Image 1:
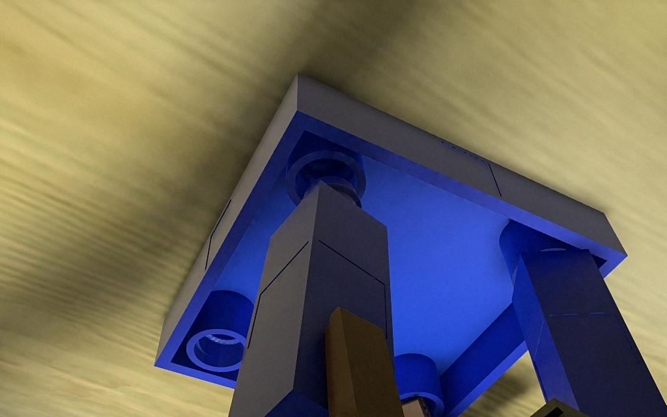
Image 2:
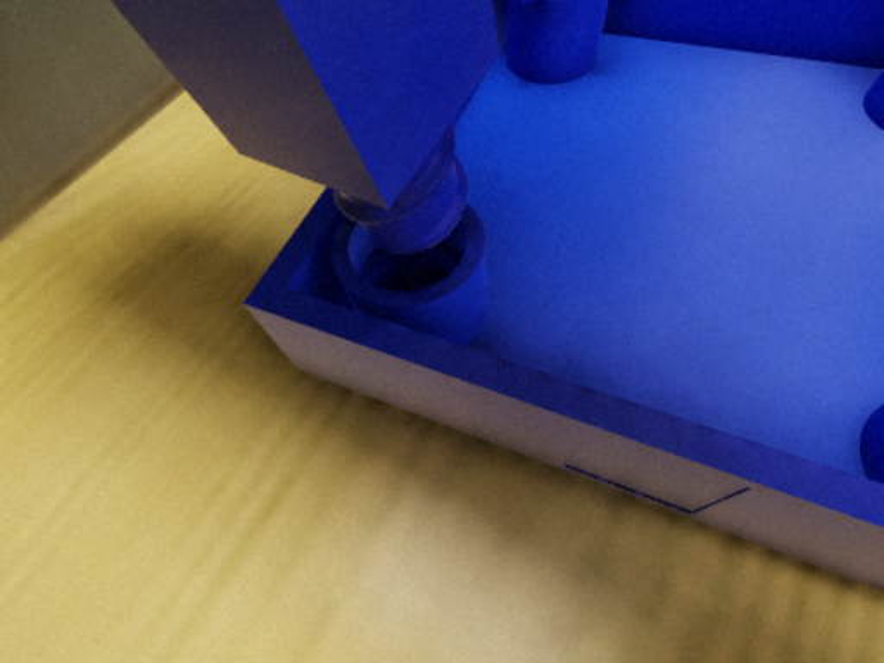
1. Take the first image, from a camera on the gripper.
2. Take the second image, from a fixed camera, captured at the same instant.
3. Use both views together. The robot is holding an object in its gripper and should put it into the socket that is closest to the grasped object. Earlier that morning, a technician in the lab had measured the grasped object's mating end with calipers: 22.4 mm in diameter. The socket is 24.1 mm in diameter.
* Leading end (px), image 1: (330, 198)
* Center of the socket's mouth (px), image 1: (325, 184)
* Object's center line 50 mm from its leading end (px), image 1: (323, 272)
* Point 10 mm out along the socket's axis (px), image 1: (326, 199)
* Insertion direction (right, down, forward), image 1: [-0.03, -0.62, 0.79]
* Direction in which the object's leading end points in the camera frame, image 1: [0.04, -0.49, 0.87]
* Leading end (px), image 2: (414, 212)
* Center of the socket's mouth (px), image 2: (407, 241)
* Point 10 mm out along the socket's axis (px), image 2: (399, 206)
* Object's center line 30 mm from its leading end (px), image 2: (350, 76)
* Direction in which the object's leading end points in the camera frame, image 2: [0.24, 0.40, 0.88]
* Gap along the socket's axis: 6 mm
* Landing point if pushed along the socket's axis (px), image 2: (418, 233)
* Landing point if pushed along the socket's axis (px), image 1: (330, 189)
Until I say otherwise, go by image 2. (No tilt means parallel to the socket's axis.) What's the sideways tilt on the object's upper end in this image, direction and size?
Left, 10°
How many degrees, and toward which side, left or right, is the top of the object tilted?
10 degrees, left
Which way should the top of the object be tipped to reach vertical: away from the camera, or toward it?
away
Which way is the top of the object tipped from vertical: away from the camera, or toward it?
toward
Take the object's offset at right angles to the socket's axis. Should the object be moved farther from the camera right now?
No
